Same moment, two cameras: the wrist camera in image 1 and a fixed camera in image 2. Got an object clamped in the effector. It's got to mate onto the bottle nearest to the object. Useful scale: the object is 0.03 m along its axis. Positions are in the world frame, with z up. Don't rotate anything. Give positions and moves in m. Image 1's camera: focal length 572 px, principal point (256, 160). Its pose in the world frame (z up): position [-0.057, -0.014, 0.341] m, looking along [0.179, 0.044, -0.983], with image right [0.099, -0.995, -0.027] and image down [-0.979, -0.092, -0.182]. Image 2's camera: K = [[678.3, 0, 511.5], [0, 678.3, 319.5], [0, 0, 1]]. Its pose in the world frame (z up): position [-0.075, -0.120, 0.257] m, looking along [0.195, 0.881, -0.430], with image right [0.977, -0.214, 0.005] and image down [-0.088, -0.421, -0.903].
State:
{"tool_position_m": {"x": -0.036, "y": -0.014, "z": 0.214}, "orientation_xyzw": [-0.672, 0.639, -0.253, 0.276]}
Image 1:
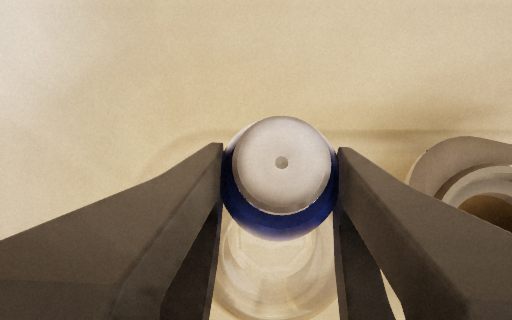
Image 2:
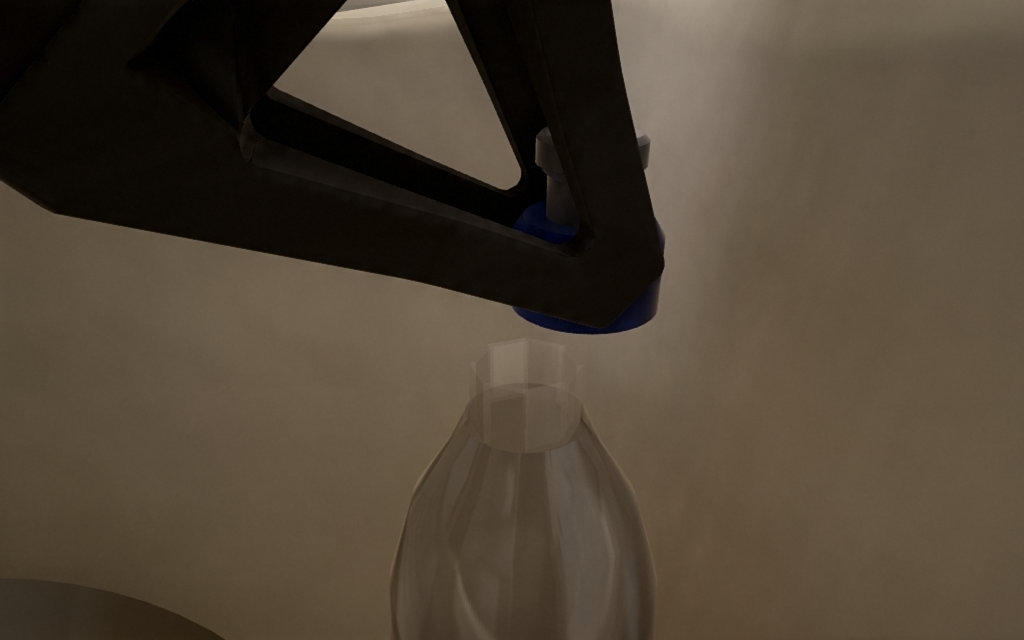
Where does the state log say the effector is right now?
{"x": -0.036, "y": -0.014, "z": 0.214}
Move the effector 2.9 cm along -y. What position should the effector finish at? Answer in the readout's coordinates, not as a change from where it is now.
{"x": -0.036, "y": -0.043, "z": 0.214}
